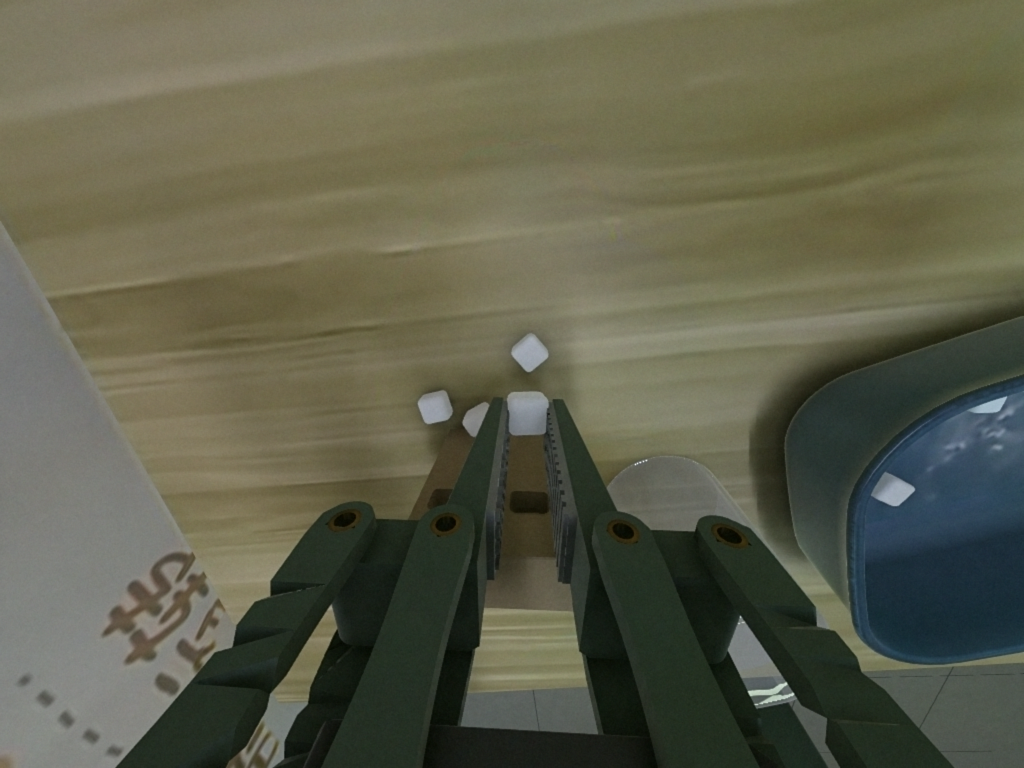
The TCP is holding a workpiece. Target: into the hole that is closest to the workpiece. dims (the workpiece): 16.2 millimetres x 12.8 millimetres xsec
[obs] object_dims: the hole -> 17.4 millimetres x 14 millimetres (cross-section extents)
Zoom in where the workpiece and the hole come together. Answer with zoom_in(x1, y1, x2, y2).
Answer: zoom_in(440, 370, 630, 560)
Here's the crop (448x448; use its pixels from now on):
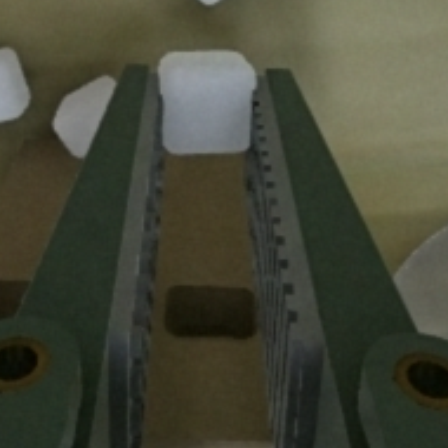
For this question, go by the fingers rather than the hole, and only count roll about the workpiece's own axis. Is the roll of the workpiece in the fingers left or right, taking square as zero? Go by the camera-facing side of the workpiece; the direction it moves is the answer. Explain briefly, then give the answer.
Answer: Across its leading end, its midline runs from (161, 144) to (245, 141)
Square in the fingers, that would run from (160, 141) to (246, 144)
So it's rolled about 9° right
So: right
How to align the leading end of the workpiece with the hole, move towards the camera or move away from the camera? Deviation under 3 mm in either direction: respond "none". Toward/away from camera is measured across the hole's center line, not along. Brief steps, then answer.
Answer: Leading end at (203, 142), hole at (210, 310)
Gap along the axis ≈ 31.7 mm
Pushed straight in, it lands at (200, 285)
Its miss has a component of 24.3 px away from the camera
Scale that way ≈ 3.49 px/mm
Offset = 24.3 / 3.49 = 7.0 mm
So: towards
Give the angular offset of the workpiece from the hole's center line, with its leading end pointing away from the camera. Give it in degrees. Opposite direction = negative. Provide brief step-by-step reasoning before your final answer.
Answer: If it were straight, the workpiece would be seen about 62° from end-on
It's seen about 66° from end-on
Its rear end leans 66 - 62 = 4° away from the camera, so its leading end points towards the camera
So: -4
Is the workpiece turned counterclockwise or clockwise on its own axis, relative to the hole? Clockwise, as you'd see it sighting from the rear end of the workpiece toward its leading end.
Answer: counterclockwise
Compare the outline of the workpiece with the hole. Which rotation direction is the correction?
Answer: Clockwise
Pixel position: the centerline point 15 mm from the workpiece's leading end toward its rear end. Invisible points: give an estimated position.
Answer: (206, 65)
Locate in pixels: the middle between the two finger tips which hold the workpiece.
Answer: (205, 132)
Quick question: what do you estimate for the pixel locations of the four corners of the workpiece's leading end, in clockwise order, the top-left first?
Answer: (157, 131), (238, 128), (253, 155), (165, 159)
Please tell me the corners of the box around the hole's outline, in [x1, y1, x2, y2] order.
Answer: [162, 284, 259, 339]
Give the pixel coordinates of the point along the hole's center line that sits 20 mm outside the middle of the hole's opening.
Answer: (213, 219)
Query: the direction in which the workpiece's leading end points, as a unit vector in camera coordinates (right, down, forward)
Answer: [-0.02, 0.96, 0.28]
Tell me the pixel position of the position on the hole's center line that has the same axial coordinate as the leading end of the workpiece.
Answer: (215, 162)
